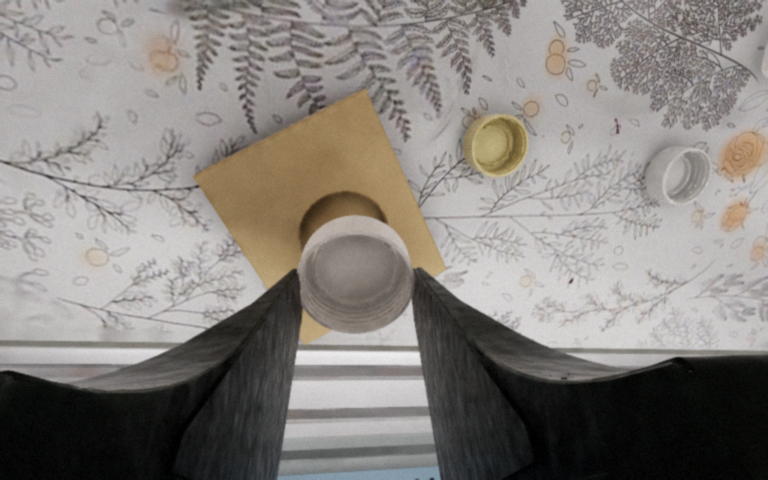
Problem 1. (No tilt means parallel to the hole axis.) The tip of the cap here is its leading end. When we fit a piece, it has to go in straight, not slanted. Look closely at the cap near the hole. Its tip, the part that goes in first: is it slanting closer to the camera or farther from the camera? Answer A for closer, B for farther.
A
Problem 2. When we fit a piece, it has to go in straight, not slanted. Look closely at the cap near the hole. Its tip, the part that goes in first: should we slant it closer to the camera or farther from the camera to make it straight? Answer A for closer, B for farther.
B
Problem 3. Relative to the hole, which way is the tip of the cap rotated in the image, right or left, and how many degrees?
Right, 10 degrees
